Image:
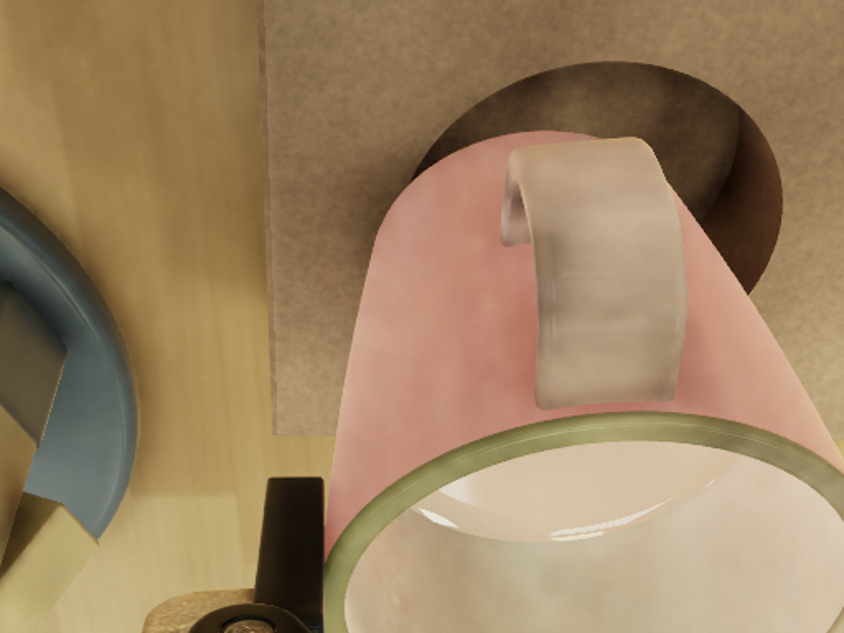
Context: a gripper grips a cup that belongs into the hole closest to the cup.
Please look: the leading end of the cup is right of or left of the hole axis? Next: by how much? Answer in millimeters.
Left, 10.0 mm

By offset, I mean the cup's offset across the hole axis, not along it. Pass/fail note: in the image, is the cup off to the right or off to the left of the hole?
Off to the left

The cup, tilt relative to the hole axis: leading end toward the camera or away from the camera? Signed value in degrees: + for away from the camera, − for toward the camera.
-4
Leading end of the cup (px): (527, 256)
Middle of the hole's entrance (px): (587, 235)
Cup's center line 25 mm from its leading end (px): (548, 366)
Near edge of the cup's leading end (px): (493, 132)
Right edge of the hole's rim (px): (782, 188)
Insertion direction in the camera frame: [0.01, -0.60, 0.80]
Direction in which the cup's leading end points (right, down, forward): [-0.01, -0.66, 0.75]
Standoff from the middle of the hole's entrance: 1.9 mm
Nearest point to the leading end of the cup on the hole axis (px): (589, 242)
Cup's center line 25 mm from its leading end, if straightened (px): (548, 356)
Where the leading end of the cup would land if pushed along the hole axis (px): (525, 249)
